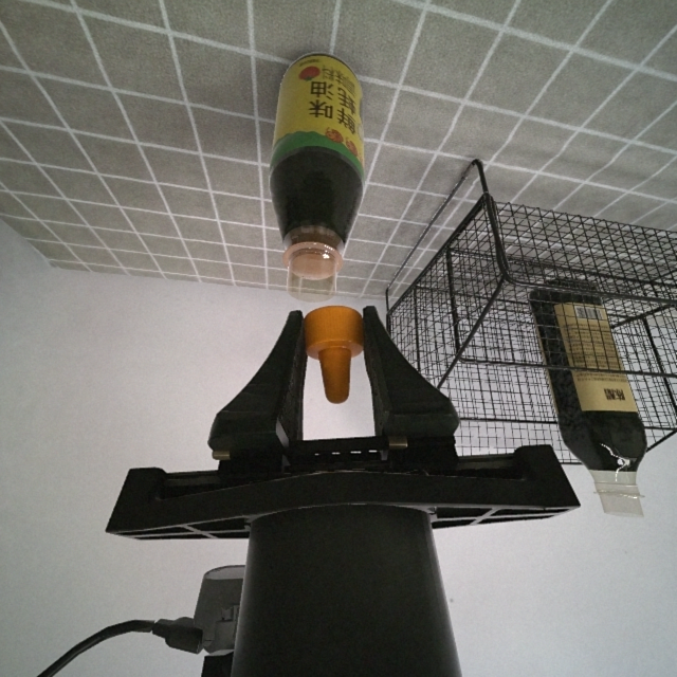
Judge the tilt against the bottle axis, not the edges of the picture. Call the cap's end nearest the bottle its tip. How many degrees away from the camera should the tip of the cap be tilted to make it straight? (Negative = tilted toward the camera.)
-3.9°
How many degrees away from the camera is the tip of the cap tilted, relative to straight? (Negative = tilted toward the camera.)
3.9°
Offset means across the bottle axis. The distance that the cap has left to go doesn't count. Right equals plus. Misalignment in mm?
11.7 mm
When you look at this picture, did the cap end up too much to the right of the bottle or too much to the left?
right
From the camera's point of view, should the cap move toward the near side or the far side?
Toward the near side.
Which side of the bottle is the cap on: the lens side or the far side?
the far side
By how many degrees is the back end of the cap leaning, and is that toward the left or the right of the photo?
4.1°, toward the right.
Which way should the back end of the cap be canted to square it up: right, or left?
It should be canted left.
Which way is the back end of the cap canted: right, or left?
It's canted right.
